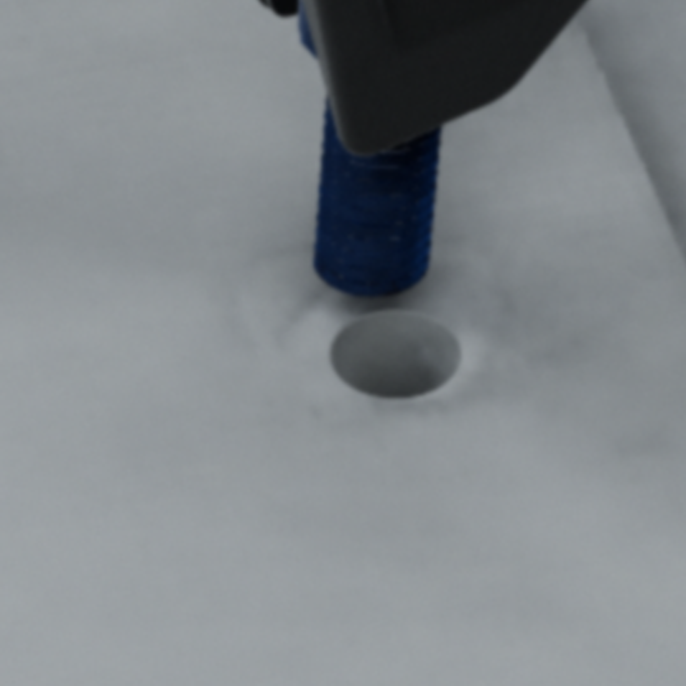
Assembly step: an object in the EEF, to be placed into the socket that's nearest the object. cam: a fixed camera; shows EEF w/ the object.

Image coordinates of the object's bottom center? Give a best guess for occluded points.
[371, 262]
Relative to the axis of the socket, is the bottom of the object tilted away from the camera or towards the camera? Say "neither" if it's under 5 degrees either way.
neither
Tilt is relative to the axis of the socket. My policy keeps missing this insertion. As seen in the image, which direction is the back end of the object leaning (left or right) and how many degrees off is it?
Right, 3.7 degrees
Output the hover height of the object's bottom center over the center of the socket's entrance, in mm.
2 mm
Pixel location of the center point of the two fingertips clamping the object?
[387, 38]
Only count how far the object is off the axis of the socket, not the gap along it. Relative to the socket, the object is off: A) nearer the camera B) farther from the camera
B
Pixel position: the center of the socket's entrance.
[395, 352]
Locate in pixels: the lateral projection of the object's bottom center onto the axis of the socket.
[395, 326]
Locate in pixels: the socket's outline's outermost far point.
[395, 309]
